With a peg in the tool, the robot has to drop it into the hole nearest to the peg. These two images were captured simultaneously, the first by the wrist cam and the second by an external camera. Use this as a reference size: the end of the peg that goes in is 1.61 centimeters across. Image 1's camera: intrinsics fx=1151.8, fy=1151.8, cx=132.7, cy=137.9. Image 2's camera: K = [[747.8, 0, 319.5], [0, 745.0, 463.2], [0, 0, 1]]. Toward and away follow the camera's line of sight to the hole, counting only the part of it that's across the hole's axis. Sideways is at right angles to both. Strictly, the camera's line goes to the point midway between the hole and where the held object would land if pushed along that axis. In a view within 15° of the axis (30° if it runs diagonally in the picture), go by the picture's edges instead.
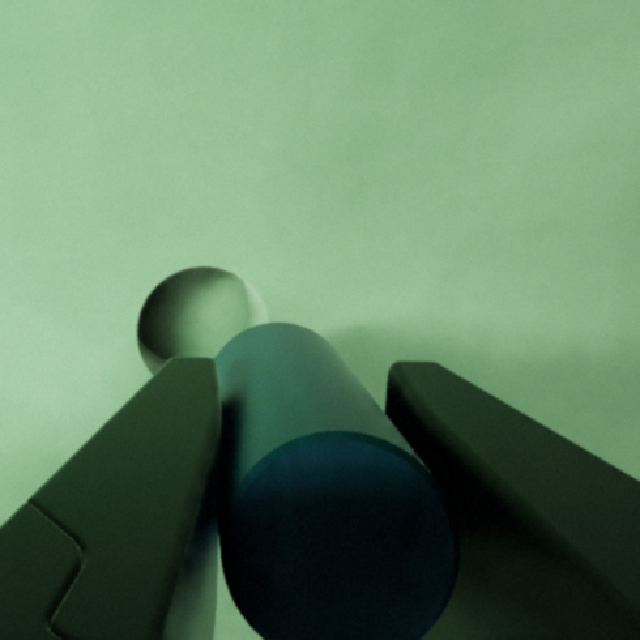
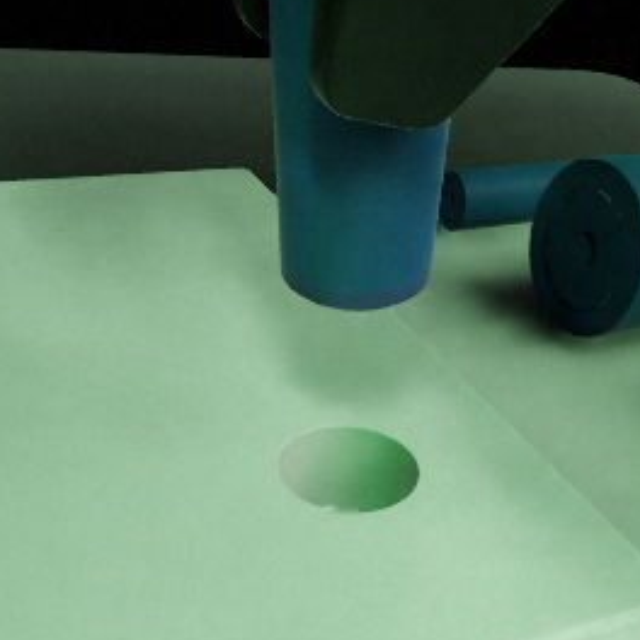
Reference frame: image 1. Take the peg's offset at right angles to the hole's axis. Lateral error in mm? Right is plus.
4 mm

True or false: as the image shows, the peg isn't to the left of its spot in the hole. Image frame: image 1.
True

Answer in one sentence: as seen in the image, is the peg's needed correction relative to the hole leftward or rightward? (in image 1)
Its needed correction is leftward.

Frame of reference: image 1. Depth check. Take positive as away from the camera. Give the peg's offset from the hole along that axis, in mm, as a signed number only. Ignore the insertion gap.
+4

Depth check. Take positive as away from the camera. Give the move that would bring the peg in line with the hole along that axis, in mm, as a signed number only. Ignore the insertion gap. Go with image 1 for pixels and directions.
-4

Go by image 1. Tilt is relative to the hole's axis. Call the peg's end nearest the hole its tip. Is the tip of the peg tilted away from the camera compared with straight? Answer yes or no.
yes

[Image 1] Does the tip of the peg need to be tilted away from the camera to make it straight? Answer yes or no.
no

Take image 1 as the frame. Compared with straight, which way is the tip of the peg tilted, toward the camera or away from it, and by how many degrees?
Away from the camera, 9°

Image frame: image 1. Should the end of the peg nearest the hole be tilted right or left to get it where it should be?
left
